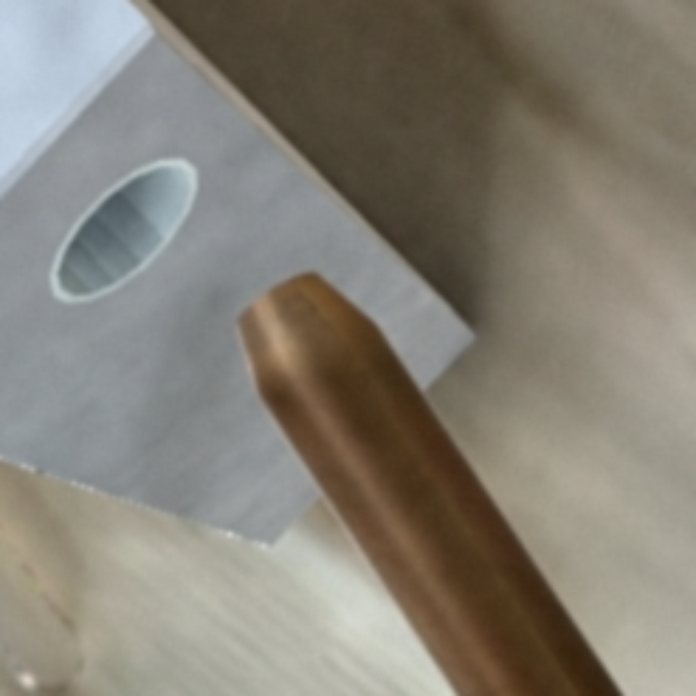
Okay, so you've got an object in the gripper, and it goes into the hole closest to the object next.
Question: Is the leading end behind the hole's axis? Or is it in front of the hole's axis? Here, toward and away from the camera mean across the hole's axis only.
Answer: behind
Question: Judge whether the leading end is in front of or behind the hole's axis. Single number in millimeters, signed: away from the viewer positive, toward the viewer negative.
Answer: +1.8
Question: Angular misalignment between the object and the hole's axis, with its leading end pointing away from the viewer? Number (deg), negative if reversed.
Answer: -4
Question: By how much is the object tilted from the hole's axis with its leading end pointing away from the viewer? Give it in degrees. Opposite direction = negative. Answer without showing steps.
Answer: -4
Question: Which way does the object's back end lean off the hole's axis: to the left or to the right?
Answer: left
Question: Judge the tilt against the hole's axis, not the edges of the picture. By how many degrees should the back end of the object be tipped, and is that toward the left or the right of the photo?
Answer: 11°, toward the right.
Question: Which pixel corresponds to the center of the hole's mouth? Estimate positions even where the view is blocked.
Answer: (125, 231)
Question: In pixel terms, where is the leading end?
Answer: (278, 301)
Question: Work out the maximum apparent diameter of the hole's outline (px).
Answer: 172
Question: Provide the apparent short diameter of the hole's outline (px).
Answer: 73
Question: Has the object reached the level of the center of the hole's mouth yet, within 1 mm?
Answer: no
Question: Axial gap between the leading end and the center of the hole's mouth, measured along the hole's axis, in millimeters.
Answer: 9.3 mm
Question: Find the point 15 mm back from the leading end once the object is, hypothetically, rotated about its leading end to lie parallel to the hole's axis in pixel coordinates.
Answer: (442, 469)
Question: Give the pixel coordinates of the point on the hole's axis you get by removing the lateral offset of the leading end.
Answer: (227, 336)
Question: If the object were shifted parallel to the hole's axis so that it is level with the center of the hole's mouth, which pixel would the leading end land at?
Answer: (177, 197)
